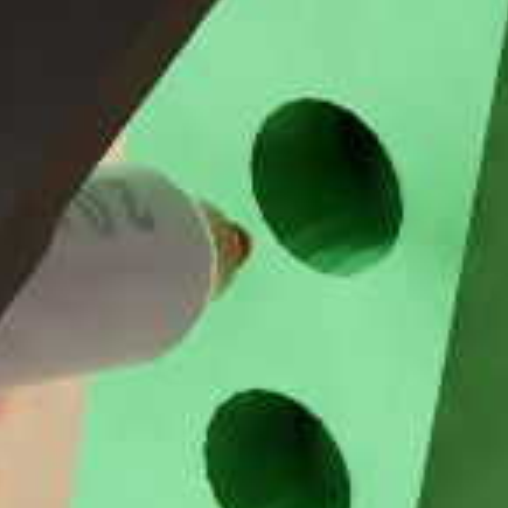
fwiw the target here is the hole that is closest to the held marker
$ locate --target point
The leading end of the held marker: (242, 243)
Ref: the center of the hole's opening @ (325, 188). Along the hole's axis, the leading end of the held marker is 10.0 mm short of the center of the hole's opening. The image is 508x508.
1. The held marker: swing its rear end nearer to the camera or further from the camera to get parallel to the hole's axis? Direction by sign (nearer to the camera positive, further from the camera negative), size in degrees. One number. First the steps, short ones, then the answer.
Leading end at (242, 243)
20 mm back along its center line: (118, 263)
If it were straight, that would be at (89, 325)
The difference has a component of 46.8 px nearer to the camera
At about 9.4 px/mm, that's 46.8 / 9.4 = 5.0 mm
Its rear end leans asin(5.0 / 20) = 14° that way, so its leading end points further from the camera
Answer: -14
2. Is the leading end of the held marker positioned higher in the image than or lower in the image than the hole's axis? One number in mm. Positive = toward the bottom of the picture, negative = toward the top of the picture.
0.8
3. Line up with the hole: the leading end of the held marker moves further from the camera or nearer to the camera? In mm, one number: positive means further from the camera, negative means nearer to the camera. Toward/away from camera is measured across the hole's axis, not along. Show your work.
Leading end at (242, 243), hole at (325, 188)
Gap along the axis ≈ 10.0 mm
Pushed straight in, it lands at (315, 204)
Its miss has a component of 16.6 px further from the camera
Scale that way ≈ 9.29 px/mm
Offset = 16.6 / 9.29 = 1.8 mm
Answer: -1.8
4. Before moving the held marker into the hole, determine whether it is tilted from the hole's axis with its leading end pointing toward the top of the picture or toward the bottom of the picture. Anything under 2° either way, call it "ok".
Down
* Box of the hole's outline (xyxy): [249, 97, 403, 277]
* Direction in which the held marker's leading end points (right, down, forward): [0.45, -0.14, 0.88]
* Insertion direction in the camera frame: [0.57, -0.37, 0.73]
